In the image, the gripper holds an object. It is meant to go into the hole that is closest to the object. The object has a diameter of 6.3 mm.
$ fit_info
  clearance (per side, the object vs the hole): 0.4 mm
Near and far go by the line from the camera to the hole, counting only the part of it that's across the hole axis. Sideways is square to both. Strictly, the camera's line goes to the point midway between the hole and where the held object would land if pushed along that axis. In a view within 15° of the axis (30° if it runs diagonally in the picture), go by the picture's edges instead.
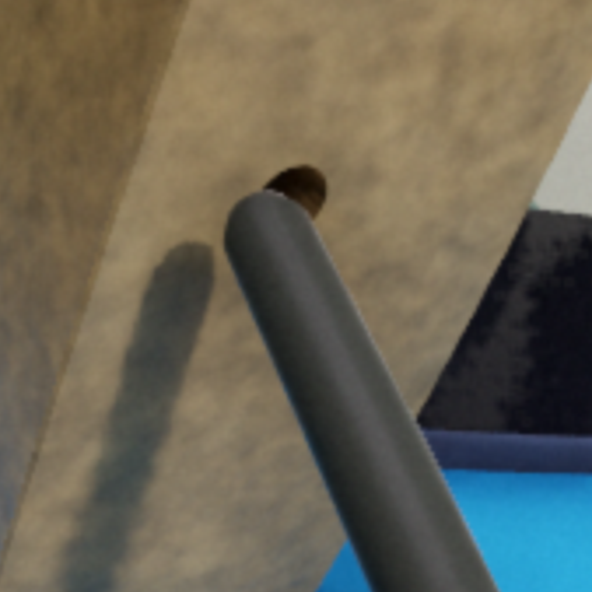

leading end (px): (253, 207)
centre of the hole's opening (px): (290, 203)
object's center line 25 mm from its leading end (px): (389, 494)
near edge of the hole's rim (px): (269, 180)
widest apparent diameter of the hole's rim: 88 px
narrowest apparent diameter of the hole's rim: 59 px
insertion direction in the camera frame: [-0.45, -0.58, 0.67]
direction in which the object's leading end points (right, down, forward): [-0.27, -0.70, 0.66]
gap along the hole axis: 7.0 mm
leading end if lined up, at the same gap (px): (336, 251)
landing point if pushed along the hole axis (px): (208, 157)
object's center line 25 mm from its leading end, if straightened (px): (467, 445)
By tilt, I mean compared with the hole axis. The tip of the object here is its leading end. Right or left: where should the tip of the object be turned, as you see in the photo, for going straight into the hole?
left
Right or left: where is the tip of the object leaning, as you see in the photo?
right
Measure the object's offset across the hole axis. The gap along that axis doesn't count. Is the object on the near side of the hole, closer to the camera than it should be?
Yes
